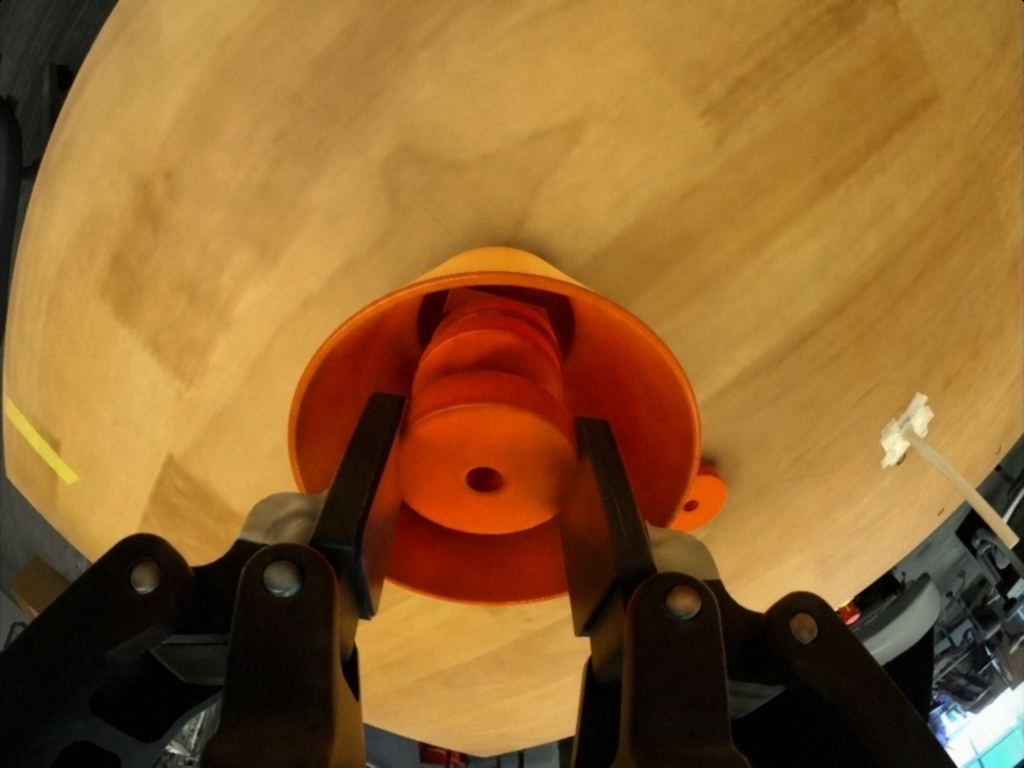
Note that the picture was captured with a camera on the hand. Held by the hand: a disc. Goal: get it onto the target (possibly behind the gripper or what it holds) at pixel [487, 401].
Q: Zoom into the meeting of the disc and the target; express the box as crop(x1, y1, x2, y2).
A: crop(340, 230, 660, 550)
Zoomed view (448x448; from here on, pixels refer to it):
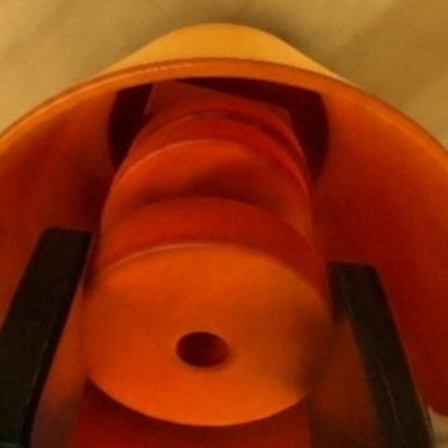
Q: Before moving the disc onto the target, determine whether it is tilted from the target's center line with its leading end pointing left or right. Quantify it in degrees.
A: 1° right
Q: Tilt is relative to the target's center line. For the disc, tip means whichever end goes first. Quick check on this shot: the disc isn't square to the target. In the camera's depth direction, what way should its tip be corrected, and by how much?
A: Away from the camera, 8°
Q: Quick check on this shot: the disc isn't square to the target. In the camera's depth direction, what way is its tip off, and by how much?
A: Toward the camera, 8°
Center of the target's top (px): (207, 239)
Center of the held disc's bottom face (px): (204, 299)
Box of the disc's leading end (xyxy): [80, 194, 329, 378]
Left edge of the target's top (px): (99, 234)
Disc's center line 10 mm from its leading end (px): (201, 350)
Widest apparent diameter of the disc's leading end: 249 px
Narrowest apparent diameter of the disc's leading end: 183 px
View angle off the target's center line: 30°
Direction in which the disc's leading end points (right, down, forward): [0.00, -0.59, 0.81]
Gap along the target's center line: 17.4 mm
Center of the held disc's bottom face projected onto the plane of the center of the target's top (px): (207, 239)
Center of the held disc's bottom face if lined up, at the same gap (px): (204, 299)
